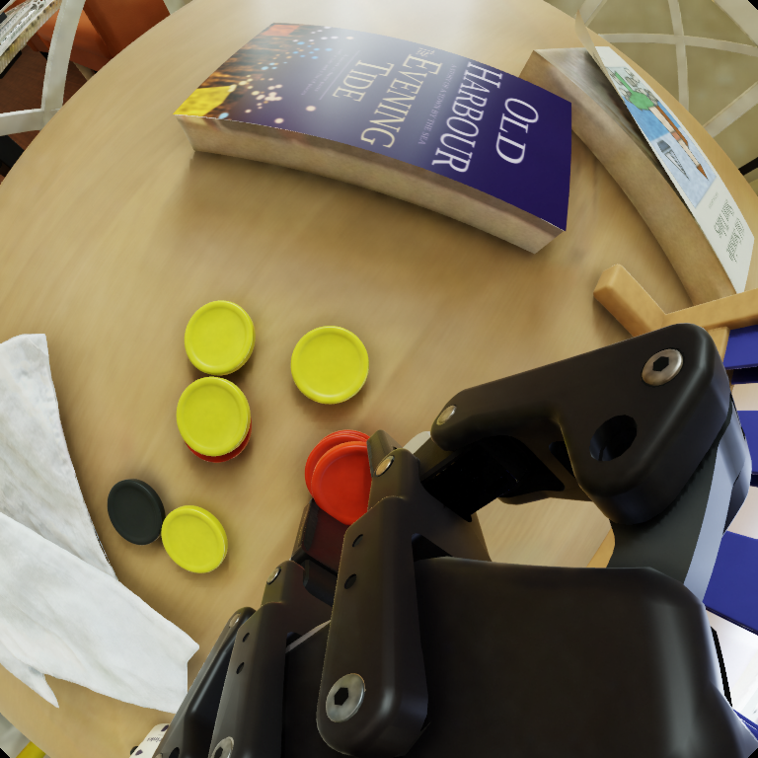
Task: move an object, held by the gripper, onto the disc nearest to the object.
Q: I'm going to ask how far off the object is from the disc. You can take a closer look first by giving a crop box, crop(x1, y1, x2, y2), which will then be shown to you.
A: crop(240, 400, 450, 610)
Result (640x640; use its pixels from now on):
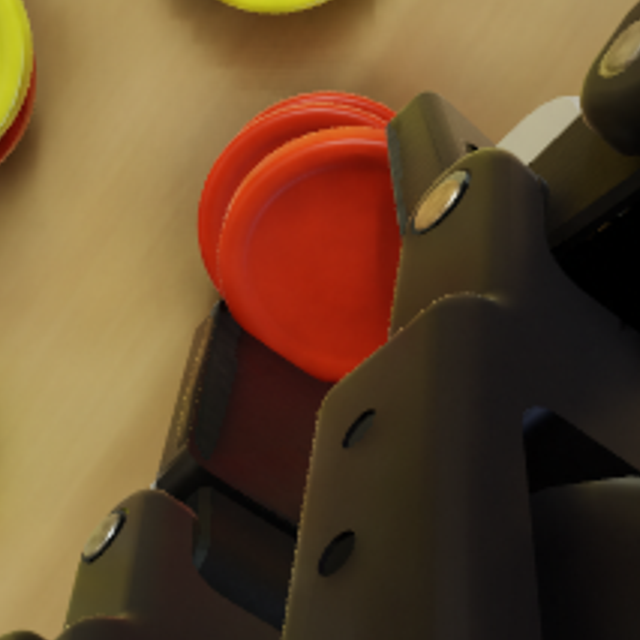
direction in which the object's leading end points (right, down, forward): [-0.08, -0.12, 0.99]
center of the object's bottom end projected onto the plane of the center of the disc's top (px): (352, 236)
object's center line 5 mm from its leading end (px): (355, 267)
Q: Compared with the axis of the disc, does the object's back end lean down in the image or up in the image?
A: down
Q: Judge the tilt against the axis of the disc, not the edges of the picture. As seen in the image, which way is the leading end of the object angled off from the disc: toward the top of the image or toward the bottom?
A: top
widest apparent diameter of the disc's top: 250 px
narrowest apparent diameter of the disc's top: 240 px
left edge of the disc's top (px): (195, 229)
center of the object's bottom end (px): (354, 250)
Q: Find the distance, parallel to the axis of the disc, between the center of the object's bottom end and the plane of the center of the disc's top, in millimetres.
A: Can't tell exactly when looking along the axis: probably 0 to 11 mm. A look from the side would help.
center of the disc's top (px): (321, 229)
